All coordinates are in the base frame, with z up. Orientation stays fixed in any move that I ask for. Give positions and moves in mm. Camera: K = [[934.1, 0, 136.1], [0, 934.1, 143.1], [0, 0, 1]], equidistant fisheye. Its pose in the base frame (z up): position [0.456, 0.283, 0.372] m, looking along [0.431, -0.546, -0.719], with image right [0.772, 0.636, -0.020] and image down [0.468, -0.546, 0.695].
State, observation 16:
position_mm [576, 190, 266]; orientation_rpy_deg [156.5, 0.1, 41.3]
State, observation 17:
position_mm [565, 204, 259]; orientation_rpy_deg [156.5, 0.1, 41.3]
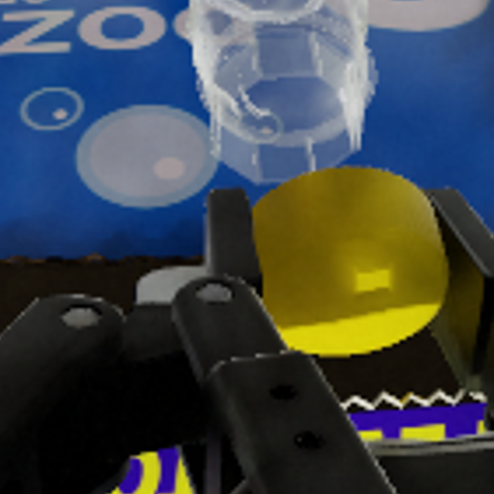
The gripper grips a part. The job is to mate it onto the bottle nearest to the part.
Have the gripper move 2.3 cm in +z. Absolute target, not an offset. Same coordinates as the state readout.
[565, 204, 282]
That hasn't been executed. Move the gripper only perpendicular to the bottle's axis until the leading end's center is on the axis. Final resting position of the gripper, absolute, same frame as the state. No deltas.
[555, 204, 259]
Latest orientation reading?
[156.5, 0.1, 41.3]
